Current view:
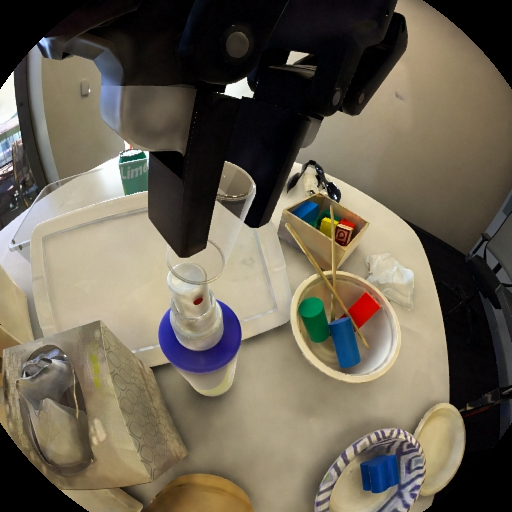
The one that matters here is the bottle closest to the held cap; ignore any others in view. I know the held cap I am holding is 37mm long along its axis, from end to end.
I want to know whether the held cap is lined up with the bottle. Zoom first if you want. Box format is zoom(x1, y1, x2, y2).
zoom(150, 220, 270, 340)
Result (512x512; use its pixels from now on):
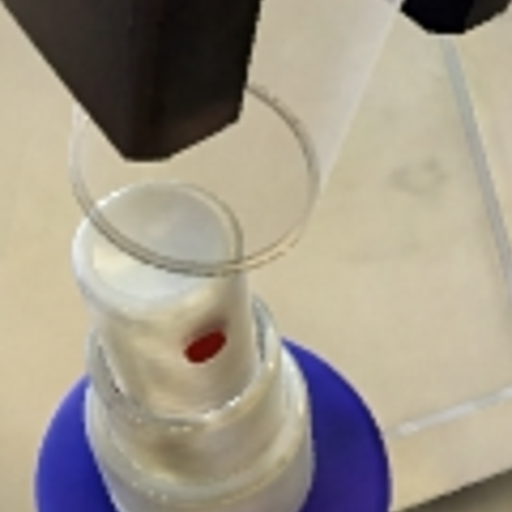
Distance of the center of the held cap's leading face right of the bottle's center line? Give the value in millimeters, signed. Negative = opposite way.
+4.6
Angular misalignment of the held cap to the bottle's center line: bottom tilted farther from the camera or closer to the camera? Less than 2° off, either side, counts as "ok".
Farther
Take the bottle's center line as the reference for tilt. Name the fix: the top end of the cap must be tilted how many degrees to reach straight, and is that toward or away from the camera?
8 degrees away from the camera
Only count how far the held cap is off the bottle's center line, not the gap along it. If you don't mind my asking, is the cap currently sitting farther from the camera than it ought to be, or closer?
farther
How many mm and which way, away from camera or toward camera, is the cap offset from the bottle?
4.0 mm away from the camera.
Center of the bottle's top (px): (155, 241)
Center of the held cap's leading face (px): (195, 164)
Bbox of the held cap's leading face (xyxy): [68, 69, 318, 276]
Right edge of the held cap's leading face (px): (316, 163)
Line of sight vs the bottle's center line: 39°
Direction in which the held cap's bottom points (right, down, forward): [-0.37, 0.60, 0.71]
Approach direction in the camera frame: [-0.13, 0.69, 0.71]
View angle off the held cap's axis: 38°
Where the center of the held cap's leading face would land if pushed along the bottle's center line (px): (200, 201)
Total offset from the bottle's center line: 6.1 mm
